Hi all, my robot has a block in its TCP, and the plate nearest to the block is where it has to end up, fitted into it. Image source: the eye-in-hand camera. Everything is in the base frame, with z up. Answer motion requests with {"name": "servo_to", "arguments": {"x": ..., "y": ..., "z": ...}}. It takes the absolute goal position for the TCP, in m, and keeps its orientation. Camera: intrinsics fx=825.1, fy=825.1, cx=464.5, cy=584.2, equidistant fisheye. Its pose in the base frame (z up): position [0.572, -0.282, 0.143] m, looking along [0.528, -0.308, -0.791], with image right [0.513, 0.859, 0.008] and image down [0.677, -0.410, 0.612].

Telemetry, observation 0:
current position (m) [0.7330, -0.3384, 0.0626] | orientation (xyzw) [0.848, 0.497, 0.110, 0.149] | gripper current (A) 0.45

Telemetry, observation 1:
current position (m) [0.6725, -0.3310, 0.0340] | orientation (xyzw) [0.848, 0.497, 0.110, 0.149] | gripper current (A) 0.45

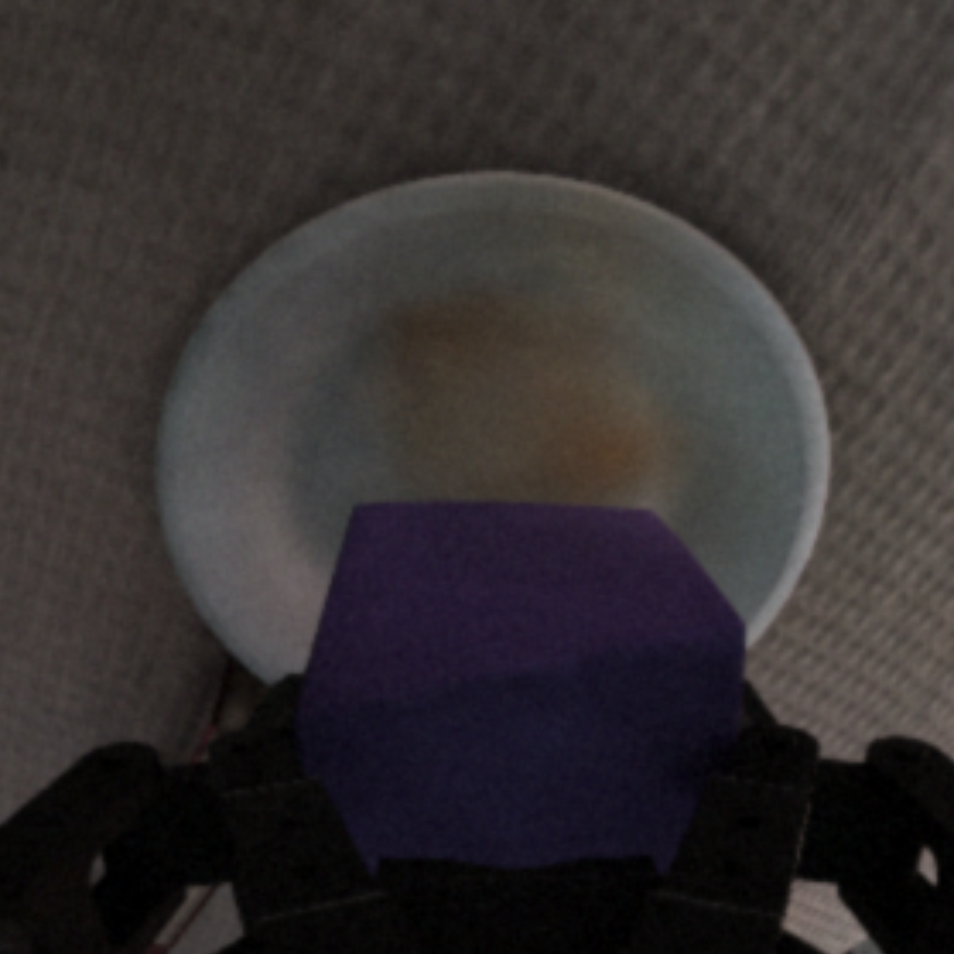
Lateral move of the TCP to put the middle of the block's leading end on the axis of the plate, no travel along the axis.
{"name": "servo_to", "arguments": {"x": 0.6629, "y": -0.3276, "z": 0.0340}}
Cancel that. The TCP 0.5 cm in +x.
{"name": "servo_to", "arguments": {"x": 0.6775, "y": -0.3310, "z": 0.0340}}
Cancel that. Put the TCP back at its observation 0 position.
{"name": "servo_to", "arguments": {"x": 0.7330, "y": -0.3384, "z": 0.0626}}
